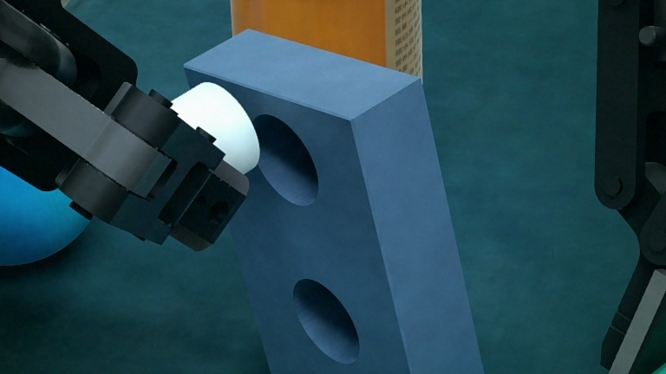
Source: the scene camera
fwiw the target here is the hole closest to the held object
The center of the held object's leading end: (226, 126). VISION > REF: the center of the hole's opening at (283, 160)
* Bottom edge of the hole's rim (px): (310, 204)
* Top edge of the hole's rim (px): (257, 116)
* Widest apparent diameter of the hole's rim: 103 px
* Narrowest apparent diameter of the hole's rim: 50 px
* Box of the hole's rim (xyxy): [249, 114, 318, 205]
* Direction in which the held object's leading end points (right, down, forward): [0.72, -0.49, 0.49]
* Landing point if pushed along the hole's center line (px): (246, 114)

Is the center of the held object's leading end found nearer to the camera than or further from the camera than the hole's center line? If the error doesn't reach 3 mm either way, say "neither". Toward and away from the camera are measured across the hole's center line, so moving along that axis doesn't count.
Further

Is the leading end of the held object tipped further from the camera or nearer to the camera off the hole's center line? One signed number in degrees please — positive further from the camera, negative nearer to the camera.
-1
